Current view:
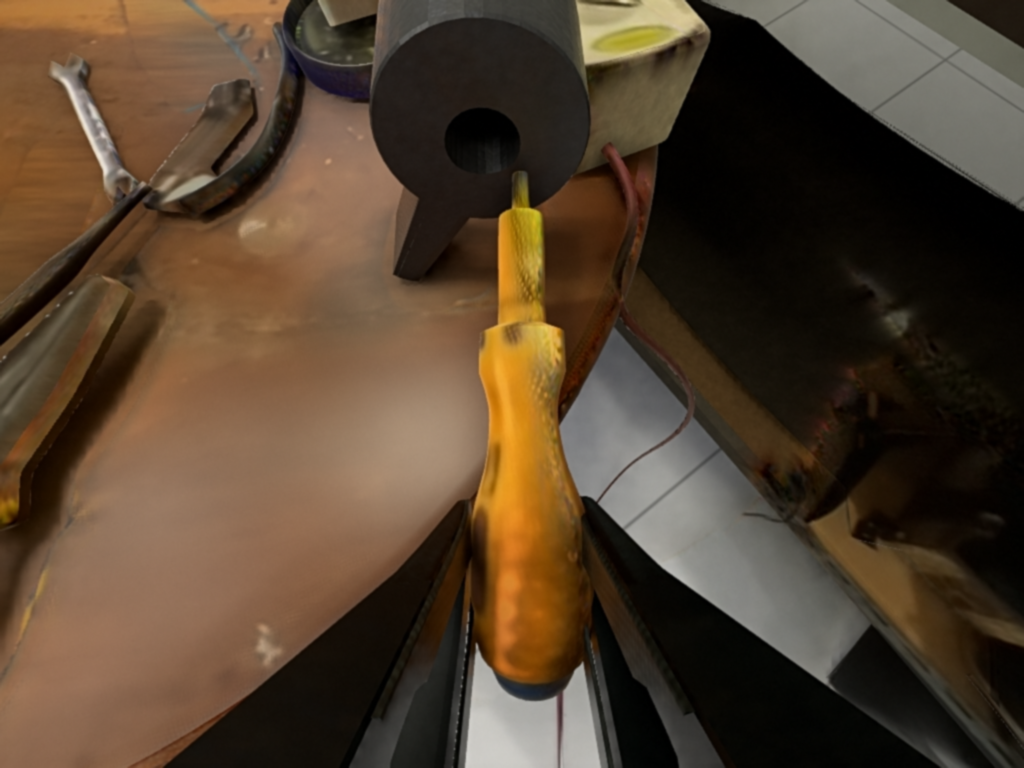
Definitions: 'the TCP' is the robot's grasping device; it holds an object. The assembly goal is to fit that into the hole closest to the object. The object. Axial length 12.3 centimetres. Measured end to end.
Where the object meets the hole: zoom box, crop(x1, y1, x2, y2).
crop(390, 40, 680, 330)
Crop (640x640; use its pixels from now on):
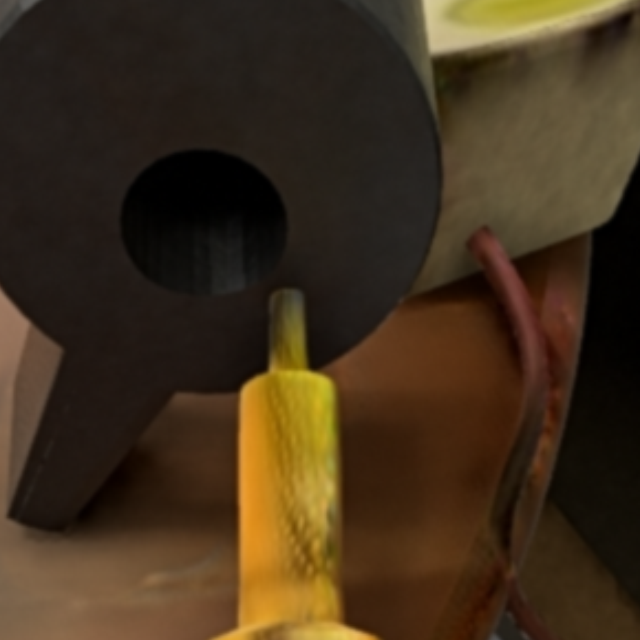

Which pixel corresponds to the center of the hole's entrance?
(204, 232)

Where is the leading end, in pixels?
(287, 299)

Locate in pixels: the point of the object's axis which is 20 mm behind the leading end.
(290, 471)

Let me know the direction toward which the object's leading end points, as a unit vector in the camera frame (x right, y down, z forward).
[-0.02, -1.00, 0.03]

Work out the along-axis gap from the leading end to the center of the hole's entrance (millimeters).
0.7

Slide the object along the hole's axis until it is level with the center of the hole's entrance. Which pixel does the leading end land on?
(287, 294)

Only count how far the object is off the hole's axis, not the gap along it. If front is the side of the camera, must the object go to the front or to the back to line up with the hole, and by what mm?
To the front, 8.3 mm.

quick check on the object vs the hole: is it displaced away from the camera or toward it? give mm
away from the camera, 8.3 mm

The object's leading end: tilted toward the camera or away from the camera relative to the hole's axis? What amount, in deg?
14 degrees toward

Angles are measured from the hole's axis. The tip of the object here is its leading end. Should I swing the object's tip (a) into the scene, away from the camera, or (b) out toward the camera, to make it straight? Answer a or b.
a

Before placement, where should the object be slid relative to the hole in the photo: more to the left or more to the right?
It should be slid more to the left.

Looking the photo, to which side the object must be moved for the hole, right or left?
Left

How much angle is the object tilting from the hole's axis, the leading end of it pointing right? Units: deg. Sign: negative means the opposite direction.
+1
